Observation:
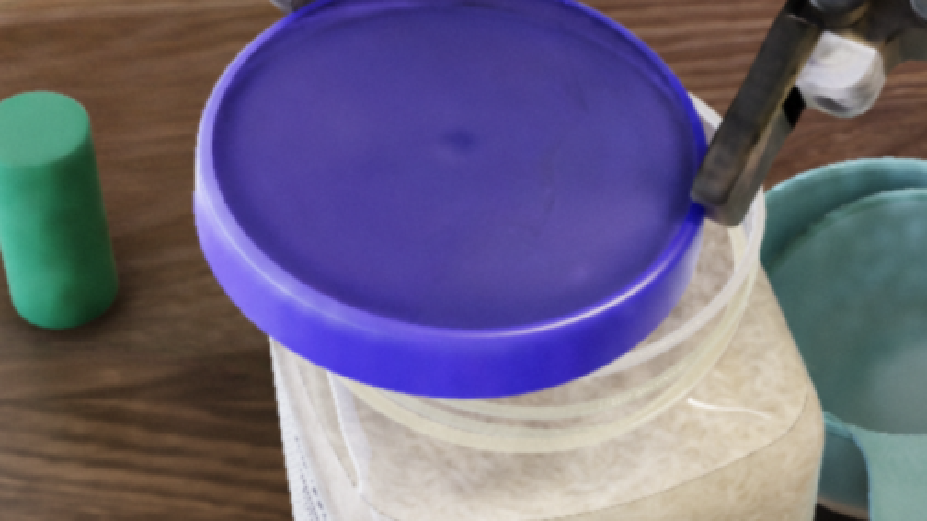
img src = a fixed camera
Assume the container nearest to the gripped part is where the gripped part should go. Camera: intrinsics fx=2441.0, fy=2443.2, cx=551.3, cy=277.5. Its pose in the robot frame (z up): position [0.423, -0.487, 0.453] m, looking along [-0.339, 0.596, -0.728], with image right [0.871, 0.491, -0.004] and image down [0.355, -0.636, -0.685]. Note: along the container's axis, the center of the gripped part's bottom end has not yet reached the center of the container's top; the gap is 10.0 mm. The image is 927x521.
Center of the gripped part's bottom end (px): (450, 202)
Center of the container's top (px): (534, 202)
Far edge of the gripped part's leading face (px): (449, 26)
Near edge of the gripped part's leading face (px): (452, 402)
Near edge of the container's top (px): (542, 378)
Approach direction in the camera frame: [0.00, 0.69, 0.73]
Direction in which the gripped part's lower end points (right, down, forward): [-0.08, 0.65, 0.75]
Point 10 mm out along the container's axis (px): (534, 165)
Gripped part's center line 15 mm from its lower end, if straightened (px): (448, 143)
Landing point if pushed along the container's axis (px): (452, 239)
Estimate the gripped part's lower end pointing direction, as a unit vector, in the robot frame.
[-0.09, -0.01, -1.00]
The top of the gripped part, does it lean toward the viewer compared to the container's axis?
Yes
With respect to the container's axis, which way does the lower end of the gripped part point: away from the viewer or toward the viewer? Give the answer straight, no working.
Away
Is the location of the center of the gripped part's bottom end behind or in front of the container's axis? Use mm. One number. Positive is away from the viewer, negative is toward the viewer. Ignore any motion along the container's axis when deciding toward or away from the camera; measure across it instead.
-9.1
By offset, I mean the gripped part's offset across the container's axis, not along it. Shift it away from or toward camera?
Away
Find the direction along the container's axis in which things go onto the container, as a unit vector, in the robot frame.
[0.00, 0.00, -1.00]
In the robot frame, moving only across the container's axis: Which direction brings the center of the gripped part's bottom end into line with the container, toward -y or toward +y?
+y
